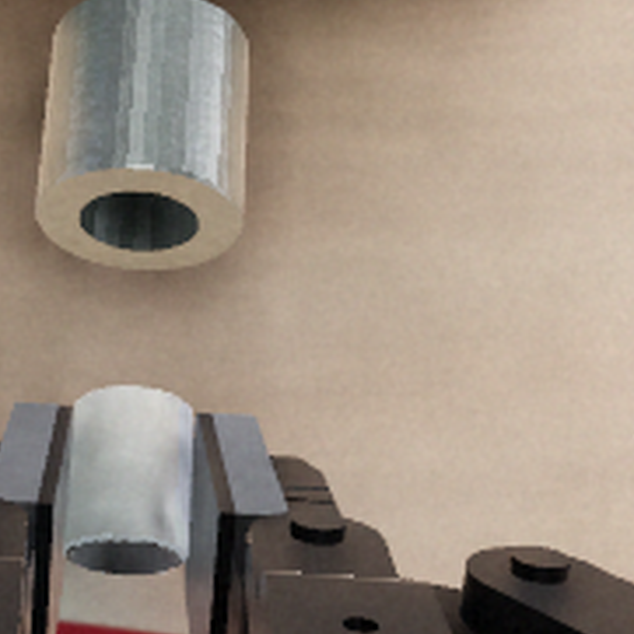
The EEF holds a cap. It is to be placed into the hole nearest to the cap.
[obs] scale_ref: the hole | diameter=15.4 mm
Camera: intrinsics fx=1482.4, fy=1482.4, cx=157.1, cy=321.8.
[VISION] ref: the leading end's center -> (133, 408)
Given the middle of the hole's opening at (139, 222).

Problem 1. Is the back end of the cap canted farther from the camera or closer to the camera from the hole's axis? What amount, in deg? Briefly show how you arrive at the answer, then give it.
Leading end at (133, 408)
10 mm back along its center line: (128, 487)
If it were straight, that would be at (127, 487)
The difference has a component of 0.5 px closer to the camera
At about 2.86 px/mm, that's 0.5 / 2.86 = 0.2 mm
Its back end leans asin(0.2 / 10) = 1° that way, so its leading end points farther from the camera
Answer: 1 deg closer
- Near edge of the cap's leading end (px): (134, 383)
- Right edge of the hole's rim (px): (199, 226)
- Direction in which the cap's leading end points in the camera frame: [0.05, -0.89, 0.45]

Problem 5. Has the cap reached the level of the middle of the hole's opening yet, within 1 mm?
No
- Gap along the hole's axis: 26.6 mm
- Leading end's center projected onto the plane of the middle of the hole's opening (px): (146, 215)
